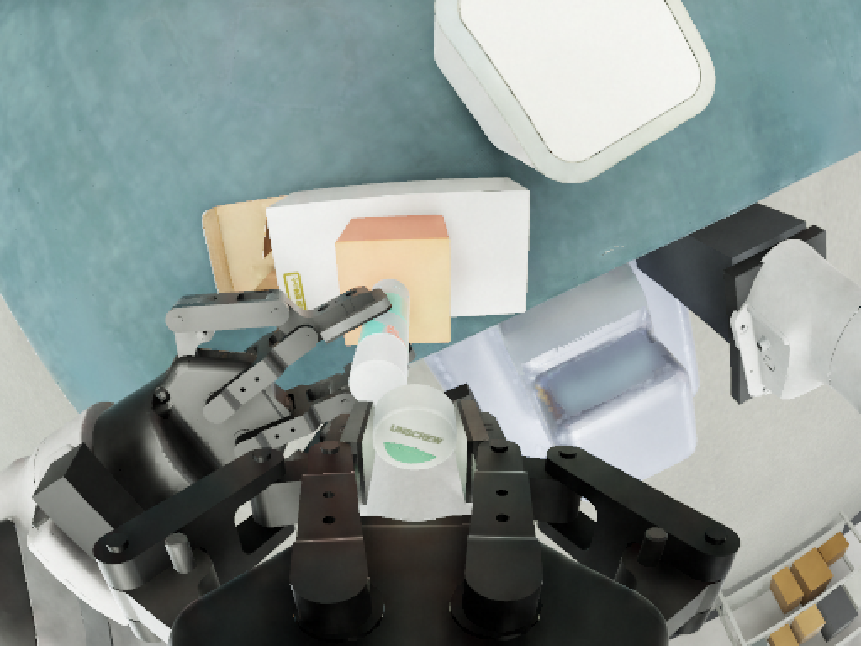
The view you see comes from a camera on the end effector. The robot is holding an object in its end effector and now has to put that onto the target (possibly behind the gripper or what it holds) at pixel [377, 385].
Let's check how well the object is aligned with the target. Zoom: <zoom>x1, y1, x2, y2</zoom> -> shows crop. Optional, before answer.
<zoom>320, 300, 520, 500</zoom>
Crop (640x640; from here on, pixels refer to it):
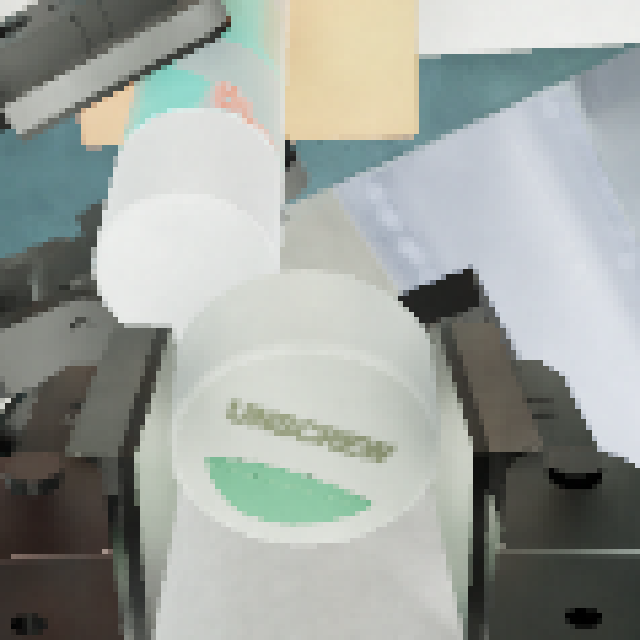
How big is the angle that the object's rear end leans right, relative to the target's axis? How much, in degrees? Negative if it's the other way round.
1
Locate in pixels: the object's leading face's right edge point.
(434, 383)
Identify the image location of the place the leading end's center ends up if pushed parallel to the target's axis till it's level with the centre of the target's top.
(305, 291)
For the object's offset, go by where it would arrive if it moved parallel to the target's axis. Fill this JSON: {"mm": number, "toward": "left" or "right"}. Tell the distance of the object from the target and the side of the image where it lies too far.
{"mm": 15.7, "toward": "right"}
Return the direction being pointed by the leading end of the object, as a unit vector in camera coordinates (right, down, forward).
[-0.04, -0.45, 0.89]
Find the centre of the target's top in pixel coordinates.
(185, 276)
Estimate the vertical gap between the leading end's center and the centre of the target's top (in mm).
17.9
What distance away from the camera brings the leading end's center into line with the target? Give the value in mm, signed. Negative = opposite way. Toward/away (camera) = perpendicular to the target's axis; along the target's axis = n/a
-0.9
